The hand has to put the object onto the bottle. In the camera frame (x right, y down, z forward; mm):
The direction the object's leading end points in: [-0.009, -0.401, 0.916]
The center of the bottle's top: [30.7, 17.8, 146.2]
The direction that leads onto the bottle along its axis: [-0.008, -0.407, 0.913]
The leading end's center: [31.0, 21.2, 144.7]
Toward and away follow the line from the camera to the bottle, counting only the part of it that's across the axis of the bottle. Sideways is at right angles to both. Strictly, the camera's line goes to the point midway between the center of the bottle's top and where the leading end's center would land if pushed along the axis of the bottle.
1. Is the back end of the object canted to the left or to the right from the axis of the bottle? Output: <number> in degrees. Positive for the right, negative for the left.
0
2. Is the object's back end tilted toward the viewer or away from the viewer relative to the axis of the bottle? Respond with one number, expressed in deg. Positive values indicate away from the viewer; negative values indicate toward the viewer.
0
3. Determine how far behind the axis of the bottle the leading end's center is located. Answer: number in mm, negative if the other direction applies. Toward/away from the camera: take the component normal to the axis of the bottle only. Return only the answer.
2.4
